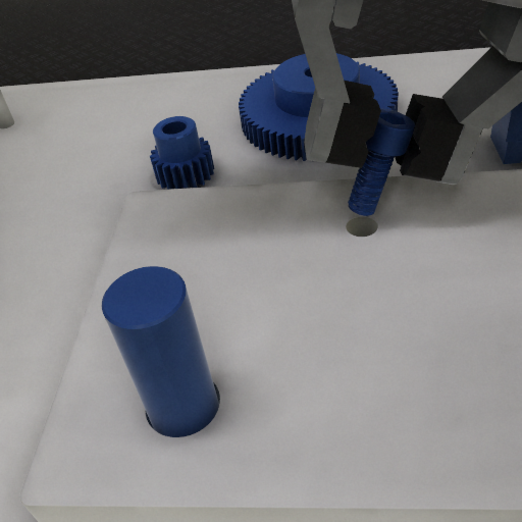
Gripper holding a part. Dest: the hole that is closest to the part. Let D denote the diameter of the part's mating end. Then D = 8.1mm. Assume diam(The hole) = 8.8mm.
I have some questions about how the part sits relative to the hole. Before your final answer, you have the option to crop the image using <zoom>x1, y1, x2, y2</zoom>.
<zoom>300, 120, 450, 270</zoom>
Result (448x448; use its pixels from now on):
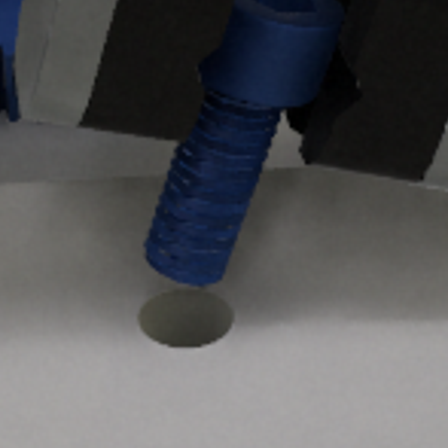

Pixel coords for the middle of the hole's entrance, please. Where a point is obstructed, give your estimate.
[185, 316]

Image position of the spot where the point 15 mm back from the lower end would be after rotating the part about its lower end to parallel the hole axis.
[183, 131]

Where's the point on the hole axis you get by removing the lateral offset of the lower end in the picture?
[185, 279]

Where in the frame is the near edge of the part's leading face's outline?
[185, 284]

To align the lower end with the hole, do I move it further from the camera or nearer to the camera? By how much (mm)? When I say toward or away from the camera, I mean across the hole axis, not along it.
3 mm nearer

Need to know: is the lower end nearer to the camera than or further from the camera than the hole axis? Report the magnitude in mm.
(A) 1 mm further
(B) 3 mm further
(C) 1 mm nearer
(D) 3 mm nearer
B

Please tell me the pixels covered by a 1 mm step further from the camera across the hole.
6.8

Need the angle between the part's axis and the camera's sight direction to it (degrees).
62

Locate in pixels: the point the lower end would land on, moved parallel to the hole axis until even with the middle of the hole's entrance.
[183, 298]

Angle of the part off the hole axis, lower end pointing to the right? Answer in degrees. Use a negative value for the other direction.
-17

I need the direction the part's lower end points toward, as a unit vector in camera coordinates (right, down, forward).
[-0.19, 0.79, 0.58]

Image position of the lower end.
[183, 261]

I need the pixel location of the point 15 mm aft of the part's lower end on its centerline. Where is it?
[231, 123]

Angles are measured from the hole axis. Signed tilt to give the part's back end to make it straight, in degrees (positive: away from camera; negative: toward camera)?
-9°

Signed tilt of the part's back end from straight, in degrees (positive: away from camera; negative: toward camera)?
+9°

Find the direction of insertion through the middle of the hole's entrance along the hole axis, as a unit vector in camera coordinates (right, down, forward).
[0.11, 0.72, 0.68]
